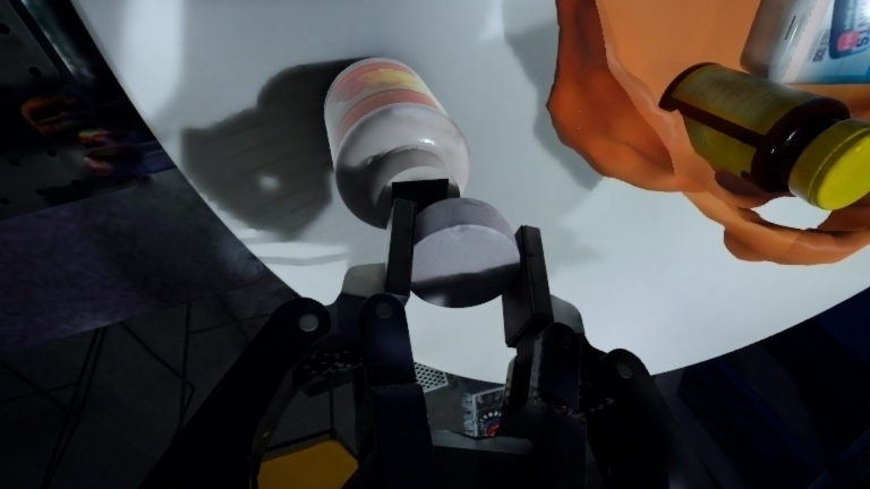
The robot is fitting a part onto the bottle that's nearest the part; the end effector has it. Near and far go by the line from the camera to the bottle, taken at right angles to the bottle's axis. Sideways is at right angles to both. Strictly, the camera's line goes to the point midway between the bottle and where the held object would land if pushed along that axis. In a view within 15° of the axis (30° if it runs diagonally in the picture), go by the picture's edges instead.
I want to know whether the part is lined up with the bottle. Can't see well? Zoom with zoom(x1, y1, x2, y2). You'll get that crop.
zoom(370, 120, 600, 350)
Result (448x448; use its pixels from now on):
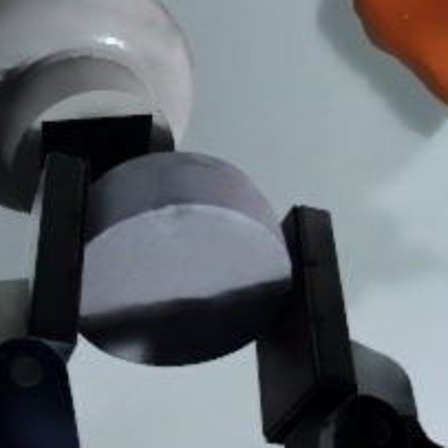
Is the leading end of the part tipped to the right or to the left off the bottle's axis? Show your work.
Leading end at (169, 230)
10 mm back along its center line: (174, 268)
If it were straight, that would be at (186, 264)
The difference has a component of 12.6 px to the left
At about 5.67 px/mm, that's 12.6 / 5.67 = 2.2 mm
Its back end leans asin(2.2 / 10) = 13° that way, so its leading end points to the right
Answer: Right
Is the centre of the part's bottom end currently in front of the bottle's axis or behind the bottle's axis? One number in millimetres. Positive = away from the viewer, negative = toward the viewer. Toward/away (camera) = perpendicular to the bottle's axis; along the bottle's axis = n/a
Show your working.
Leading end at (169, 230), bottle at (95, 165)
Gap along the axis ≈ 14.2 mm
Pushed straight on, it lands at (148, 188)
Its miss has a component of 42.8 px away from the viewer
Scale that way ≈ 4.11 px/mm
Offset = 42.8 / 4.11 = 10.4 mm
Answer: 10.4
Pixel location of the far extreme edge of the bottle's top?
(124, 223)
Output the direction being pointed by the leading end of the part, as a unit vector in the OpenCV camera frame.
[-0.05, -0.67, 0.74]
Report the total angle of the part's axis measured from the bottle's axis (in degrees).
13°
